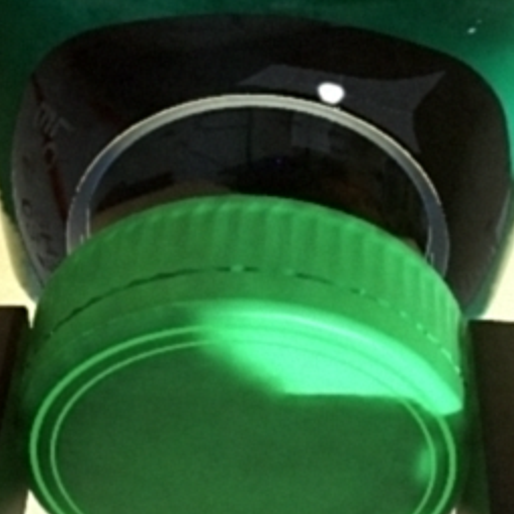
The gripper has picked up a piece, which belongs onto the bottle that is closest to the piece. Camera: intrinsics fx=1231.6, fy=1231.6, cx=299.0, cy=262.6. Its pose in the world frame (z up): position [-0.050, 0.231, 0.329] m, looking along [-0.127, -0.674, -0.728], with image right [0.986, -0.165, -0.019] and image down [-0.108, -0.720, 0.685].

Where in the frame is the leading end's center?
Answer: (250, 359)
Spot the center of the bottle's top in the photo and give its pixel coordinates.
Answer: (257, 260)
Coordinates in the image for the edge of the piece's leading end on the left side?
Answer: (32, 346)
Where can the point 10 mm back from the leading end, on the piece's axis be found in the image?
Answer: (246, 416)
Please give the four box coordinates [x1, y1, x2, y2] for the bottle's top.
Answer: [66, 104, 448, 387]
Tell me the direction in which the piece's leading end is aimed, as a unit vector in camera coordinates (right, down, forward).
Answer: [0.02, -0.69, 0.73]
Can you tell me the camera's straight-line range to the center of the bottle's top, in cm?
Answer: 18.0 cm
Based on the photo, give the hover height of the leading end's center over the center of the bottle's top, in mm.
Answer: 19 mm
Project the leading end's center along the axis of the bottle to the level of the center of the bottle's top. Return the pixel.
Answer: (256, 265)
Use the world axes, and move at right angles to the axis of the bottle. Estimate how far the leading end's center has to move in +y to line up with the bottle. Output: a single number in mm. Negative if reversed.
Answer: 1
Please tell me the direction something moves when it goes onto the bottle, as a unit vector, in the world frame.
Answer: [0.00, 0.00, -1.00]
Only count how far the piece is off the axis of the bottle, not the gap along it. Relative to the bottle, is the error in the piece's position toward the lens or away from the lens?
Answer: Away from the lens
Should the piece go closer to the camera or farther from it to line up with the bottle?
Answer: Closer
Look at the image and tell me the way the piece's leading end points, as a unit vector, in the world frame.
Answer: [0.00, 0.00, -1.00]
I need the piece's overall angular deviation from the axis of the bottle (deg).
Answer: 0 deg
